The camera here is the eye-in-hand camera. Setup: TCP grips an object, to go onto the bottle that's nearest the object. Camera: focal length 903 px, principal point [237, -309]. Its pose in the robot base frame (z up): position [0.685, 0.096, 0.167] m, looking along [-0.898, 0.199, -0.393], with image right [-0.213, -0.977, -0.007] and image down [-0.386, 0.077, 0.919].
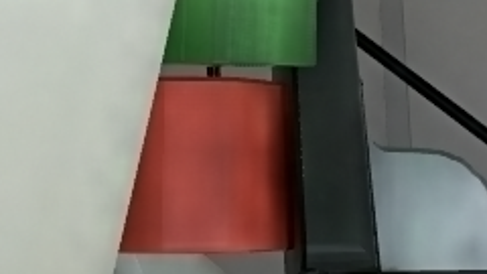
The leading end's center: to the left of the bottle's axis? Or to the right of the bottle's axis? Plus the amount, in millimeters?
3 mm left
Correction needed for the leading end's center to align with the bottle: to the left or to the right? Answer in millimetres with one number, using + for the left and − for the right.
-3
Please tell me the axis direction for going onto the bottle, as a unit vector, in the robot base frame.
[0.00, 0.00, -1.00]
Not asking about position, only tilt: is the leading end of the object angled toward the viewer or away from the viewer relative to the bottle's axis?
away
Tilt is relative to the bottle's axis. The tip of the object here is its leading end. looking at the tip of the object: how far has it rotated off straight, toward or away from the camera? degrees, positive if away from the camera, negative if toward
+6°
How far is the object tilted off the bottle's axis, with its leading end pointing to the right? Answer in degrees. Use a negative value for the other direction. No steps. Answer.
-1
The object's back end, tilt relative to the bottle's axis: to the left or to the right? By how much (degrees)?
1° right
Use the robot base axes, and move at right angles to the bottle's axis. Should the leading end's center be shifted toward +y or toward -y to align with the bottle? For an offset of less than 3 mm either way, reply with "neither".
-y
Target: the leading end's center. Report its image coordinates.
[185, 89]
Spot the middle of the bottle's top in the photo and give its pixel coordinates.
[212, 65]
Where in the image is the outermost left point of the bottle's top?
[107, 64]
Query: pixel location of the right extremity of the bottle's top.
[316, 66]
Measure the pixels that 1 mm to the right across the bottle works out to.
10.2
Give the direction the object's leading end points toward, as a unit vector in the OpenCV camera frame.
[-0.01, -0.87, 0.49]
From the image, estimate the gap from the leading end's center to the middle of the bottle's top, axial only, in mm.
2
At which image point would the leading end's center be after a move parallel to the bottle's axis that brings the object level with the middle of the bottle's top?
[186, 66]
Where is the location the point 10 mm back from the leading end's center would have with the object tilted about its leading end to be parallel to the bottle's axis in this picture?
[183, 196]
